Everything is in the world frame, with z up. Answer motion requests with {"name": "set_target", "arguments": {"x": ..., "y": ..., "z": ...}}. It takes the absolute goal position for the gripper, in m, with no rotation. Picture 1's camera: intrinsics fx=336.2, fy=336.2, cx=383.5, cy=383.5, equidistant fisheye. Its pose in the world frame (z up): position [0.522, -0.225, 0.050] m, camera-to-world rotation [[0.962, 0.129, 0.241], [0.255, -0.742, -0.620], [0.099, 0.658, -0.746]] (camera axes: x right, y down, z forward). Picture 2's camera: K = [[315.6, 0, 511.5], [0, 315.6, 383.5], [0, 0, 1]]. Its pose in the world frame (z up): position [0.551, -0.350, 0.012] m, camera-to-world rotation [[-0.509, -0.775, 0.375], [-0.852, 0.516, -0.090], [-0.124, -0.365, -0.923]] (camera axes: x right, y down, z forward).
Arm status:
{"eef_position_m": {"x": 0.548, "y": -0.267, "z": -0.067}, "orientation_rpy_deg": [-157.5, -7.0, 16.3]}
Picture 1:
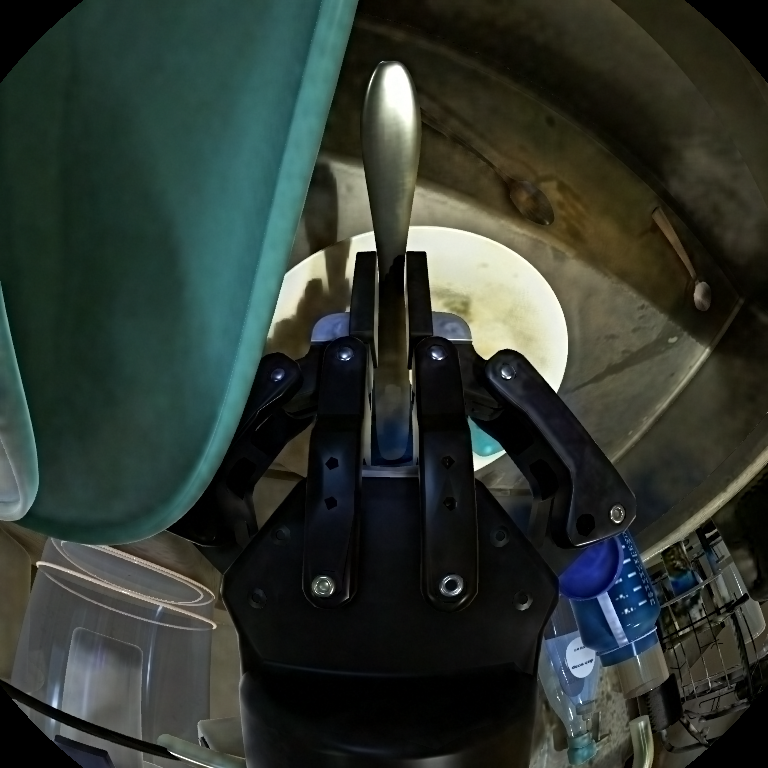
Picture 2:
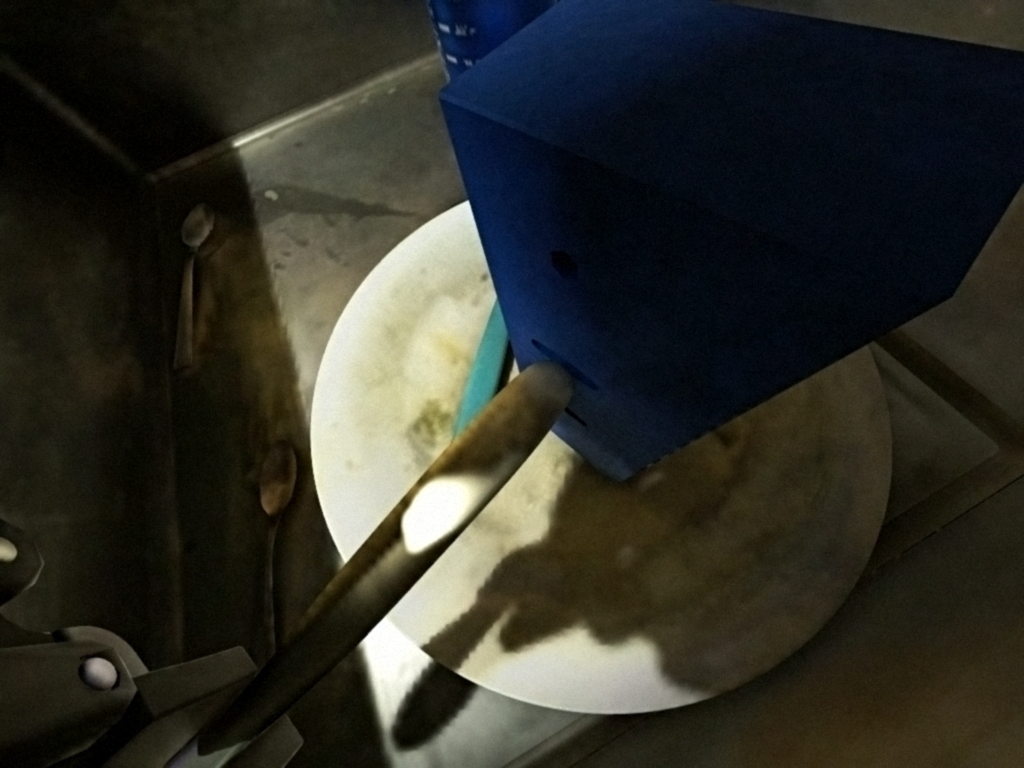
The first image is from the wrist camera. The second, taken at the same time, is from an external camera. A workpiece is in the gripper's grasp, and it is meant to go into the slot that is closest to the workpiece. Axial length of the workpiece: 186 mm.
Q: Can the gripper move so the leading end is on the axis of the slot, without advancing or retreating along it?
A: {"name": "set_target", "arguments": {"x": 0.548, "y": -0.267, "z": -0.067}}

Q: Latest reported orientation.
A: [-157.5, -7.0, 16.3]
